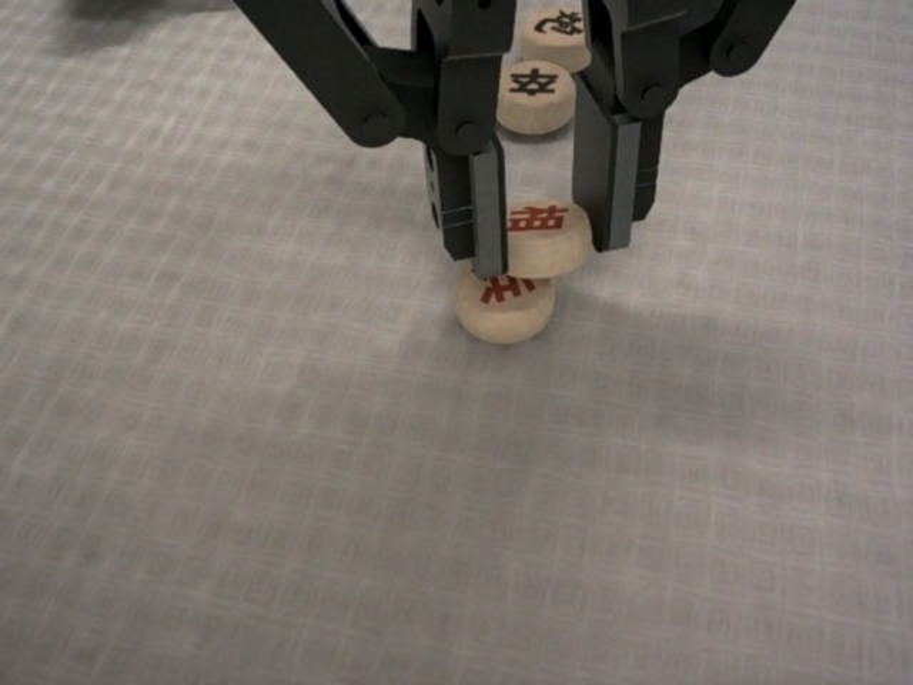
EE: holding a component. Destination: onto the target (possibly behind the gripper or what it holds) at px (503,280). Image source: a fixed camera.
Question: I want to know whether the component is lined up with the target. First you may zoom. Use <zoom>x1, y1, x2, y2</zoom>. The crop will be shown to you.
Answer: <zoom>380, 160, 690, 470</zoom>
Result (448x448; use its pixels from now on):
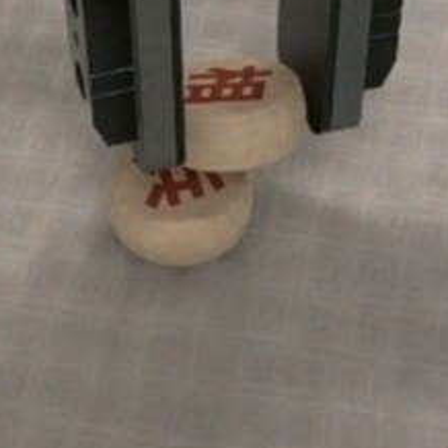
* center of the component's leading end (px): (233, 143)
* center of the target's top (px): (178, 174)
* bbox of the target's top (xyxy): [110, 127, 248, 224]
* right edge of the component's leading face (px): (304, 136)
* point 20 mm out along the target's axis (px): (175, 84)
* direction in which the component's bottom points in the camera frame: [0.13, 0.86, 0.49]
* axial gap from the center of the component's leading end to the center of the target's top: 5 mm
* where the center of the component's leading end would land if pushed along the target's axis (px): (233, 163)

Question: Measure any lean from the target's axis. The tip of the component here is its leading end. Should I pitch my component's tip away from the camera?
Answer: Yes.

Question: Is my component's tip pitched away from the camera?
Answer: No.

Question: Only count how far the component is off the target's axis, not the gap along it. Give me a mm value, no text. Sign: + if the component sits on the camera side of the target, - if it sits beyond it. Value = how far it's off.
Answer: -2

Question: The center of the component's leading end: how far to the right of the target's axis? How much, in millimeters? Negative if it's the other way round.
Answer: 9

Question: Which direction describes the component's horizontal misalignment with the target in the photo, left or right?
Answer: Right
